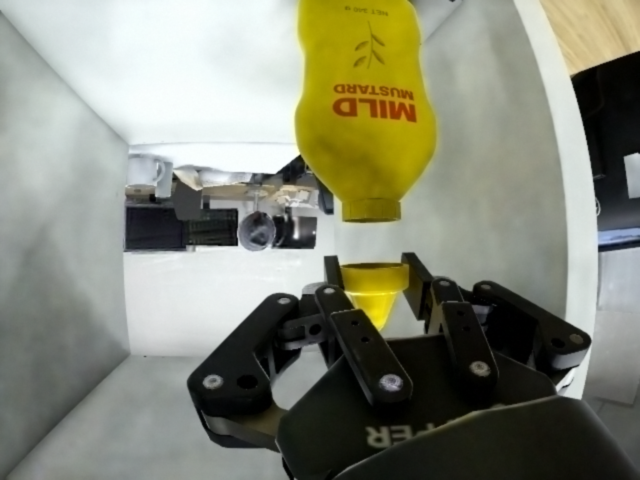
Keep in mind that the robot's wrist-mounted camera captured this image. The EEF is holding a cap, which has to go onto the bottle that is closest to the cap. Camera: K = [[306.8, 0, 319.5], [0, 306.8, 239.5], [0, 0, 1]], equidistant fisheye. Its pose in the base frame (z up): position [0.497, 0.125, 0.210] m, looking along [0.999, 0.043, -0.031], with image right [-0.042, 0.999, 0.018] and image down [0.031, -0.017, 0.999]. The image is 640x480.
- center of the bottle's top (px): [371, 220]
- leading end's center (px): [372, 265]
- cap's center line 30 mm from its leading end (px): [372, 321]
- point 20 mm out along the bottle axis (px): [372, 257]
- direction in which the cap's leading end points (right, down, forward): [-0.03, -1.00, 0.00]
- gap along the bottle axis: 24.0 mm
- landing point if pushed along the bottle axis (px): [371, 219]

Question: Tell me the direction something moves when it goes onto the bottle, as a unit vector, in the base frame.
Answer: [0.00, 0.00, -1.00]

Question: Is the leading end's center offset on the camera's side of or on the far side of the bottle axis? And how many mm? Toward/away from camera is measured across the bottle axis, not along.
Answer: Hard to tell from this view: somewhere between 13.0 mm to the camera's side and 12.0 mm to the far side. I'd look again from closer, or from another side.

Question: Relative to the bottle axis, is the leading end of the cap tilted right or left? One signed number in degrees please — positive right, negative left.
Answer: 0

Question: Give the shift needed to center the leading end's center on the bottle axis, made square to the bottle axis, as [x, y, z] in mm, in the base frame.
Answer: [6.1, 1.2, 0.0]

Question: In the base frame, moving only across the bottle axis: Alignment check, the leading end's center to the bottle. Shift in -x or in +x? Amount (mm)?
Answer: Hard to tell from this view: somewhere between 0.0 mm and 11.0 mm +x. A closer look or another angle would help.
